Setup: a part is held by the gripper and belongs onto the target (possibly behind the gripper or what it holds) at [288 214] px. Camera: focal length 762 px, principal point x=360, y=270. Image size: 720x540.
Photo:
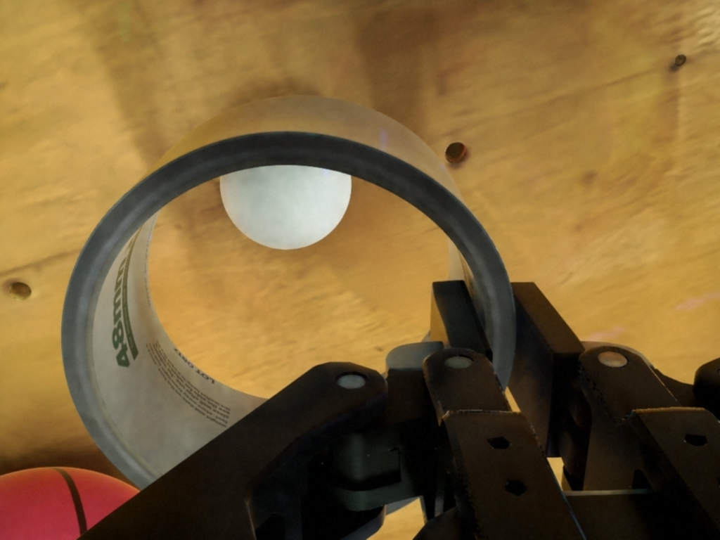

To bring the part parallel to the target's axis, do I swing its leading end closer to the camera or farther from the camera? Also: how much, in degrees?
12 degrees closer

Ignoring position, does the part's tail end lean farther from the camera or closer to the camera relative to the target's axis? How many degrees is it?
12 degrees closer

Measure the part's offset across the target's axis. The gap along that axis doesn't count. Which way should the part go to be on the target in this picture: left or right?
left

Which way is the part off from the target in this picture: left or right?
right

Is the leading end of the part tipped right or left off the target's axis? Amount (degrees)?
5 degrees right

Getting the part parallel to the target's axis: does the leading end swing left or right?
left

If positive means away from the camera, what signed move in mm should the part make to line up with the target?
-3.3 mm

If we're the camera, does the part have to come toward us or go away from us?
toward us

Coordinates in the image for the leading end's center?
x=297, y=268

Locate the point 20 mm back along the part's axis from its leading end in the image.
x=292, y=297

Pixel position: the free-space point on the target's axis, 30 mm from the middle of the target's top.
x=293, y=270

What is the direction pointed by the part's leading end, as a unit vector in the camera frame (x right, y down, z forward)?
[-0.03, -0.35, 0.94]

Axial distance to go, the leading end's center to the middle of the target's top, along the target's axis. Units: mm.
24.1 mm

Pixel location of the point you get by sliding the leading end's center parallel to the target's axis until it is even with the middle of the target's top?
x=292, y=223

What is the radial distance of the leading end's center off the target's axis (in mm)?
3.4
